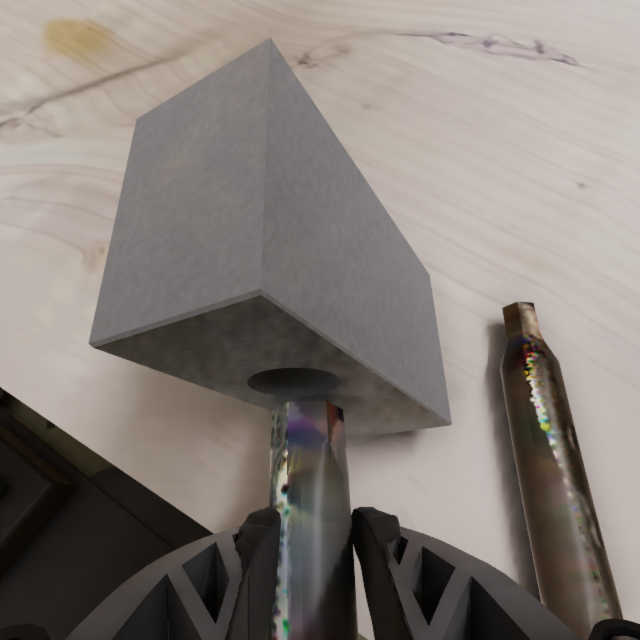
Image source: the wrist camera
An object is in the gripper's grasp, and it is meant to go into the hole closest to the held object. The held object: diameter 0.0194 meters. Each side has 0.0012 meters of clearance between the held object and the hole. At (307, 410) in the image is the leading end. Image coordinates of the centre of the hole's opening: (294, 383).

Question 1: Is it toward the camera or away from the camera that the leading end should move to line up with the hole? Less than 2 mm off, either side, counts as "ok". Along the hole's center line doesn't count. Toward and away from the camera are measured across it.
toward
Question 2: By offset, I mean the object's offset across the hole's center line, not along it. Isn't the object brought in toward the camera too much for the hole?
No
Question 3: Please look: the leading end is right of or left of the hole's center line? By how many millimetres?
right, 3.2 mm
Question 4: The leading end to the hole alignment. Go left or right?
left
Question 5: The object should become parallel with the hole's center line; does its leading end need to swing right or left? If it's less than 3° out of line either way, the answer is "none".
none
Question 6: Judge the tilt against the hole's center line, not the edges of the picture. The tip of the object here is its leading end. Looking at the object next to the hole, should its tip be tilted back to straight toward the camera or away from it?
Its tip should be tilted back toward the camera.
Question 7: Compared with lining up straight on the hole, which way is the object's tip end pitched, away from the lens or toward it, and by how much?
Away from the lens, 1.9°
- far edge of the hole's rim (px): (295, 396)
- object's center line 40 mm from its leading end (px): (312, 589)
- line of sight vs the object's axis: 73.9°
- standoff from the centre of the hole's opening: 2.6 mm
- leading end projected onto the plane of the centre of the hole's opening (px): (307, 400)
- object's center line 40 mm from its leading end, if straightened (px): (310, 588)
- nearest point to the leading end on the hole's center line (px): (294, 394)
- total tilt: 2.0°
